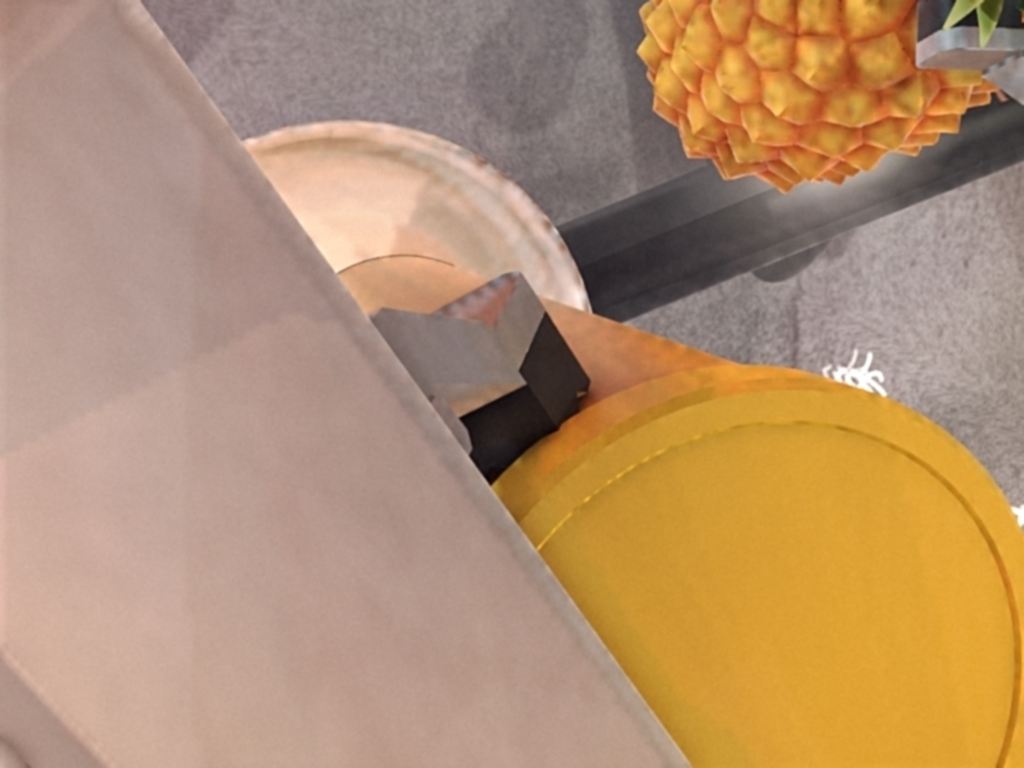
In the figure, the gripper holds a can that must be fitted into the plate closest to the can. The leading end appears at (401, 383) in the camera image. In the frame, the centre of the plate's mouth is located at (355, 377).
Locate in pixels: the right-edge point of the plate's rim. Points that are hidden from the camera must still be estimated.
(590, 366)

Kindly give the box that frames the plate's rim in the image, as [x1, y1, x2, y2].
[92, 128, 589, 610]

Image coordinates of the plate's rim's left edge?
(92, 389)

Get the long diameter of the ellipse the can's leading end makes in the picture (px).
257 px

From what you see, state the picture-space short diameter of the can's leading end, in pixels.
247 px

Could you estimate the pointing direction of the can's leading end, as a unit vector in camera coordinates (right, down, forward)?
[-0.27, -0.17, 0.95]

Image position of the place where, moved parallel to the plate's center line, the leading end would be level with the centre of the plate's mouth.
(333, 317)

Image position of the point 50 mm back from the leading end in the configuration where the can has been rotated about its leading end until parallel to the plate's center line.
(440, 421)

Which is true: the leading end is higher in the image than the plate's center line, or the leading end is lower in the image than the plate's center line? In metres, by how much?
Higher, 0.0240 m

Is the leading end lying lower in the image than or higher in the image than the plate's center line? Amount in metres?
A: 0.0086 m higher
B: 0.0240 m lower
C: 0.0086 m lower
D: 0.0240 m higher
D

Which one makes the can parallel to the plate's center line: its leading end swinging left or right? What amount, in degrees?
0°

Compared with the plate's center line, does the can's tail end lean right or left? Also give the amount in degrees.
0°
